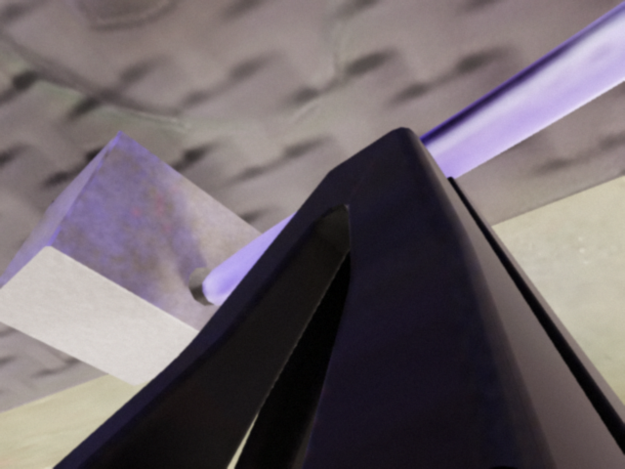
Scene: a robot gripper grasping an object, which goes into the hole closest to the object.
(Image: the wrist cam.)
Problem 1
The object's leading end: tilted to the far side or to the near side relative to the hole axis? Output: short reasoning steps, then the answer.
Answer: Leading end at [213, 291]
50 mm back along its center line: [441, 151]
If it were straight, that would be at [443, 170]
The difference has a component of 7.4 px to the far side
At about 3.11 px/mm, that's 7.4 / 3.11 = 2.4 mm
Its back end leans asin(2.4 / 50) = 3° that way, so its leading end points to the near side
Final answer: Near side
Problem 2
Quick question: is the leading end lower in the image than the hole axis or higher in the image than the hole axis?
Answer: Lower
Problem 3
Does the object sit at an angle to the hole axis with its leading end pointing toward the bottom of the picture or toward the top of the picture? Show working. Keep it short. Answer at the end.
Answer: Leading end at [213, 291]
50 mm back along its center line: [441, 151]
If it were straight, that would be at [443, 170]
The difference has a component of 17.8 px toward the top of the picture
At about 7.9 px/mm, that's 17.8 / 7.9 = 2.3 mm
Its back end leans asin(2.3 / 50) = 3° that way, so its leading end points toward the bottom of the picture
Final answer: Down
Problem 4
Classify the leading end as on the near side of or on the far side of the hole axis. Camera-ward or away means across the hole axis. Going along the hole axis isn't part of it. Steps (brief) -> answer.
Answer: Leading end at [213, 291], hole at [206, 286]
Gap along the axis ≈ 3.4 mm
Pushed straight in, it lands at [202, 297]
Its miss has a component of 8.6 px to the near side
Scale that way ≈ 4.23 px/mm
Offset = 8.6 / 4.23 = 2.0 mm
Final answer: Near side
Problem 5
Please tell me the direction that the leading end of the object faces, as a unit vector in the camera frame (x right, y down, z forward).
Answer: [-0.70, 0.42, 0.58]
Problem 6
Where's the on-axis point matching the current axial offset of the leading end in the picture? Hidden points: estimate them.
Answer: [217, 281]
